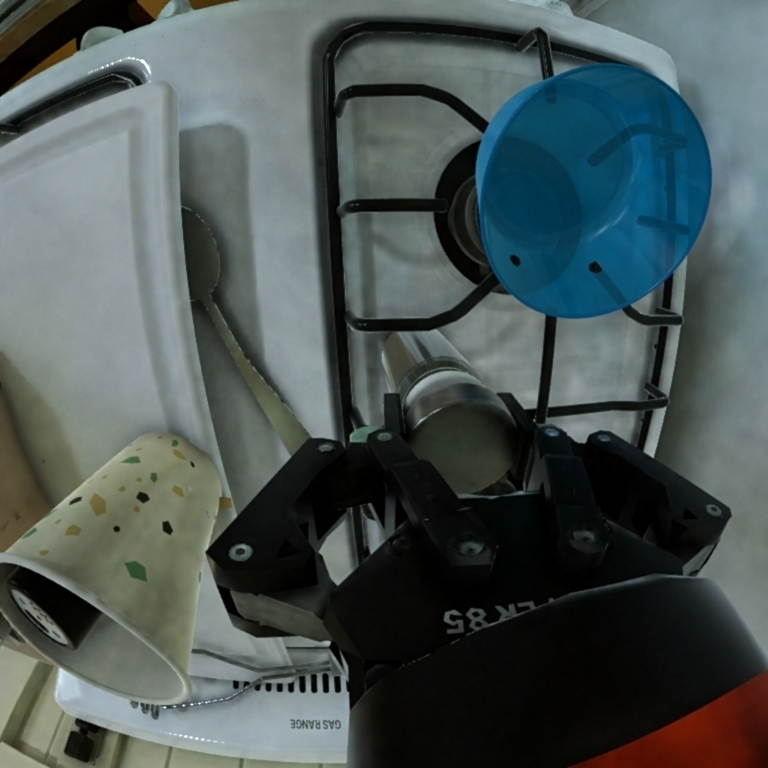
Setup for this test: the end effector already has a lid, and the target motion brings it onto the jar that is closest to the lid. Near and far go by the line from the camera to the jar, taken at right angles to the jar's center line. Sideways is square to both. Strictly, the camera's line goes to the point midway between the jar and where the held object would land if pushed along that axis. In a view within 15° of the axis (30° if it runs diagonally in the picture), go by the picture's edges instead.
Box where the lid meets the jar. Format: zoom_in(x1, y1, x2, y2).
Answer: zoom_in(390, 320, 560, 490)
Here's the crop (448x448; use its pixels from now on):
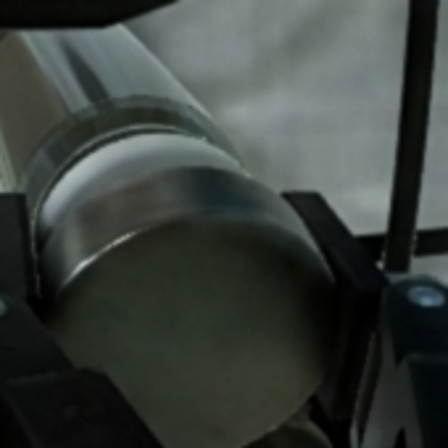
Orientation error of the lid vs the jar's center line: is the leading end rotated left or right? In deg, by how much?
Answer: right, 6°
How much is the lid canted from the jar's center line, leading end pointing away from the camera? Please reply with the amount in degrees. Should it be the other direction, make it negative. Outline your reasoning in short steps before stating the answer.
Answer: Leading end at (174, 294)
10 mm back along its center line: (187, 333)
If it were straight, that would be at (191, 326)
The difference has a component of 4.9 px away from the camera
At about 5.9 px/mm, that's 4.9 / 5.9 = 0.8 mm
Its tail end leans asin(0.8 / 10) = 5° that way, so its leading end points towards the camera
Answer: -5
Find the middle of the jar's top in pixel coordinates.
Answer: (159, 263)
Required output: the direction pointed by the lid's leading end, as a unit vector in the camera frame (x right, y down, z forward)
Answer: [-0.03, -0.46, 0.89]
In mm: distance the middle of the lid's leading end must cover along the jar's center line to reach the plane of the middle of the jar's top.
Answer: 10.2 mm
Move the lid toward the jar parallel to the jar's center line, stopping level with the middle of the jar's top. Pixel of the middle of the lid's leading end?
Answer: (158, 264)
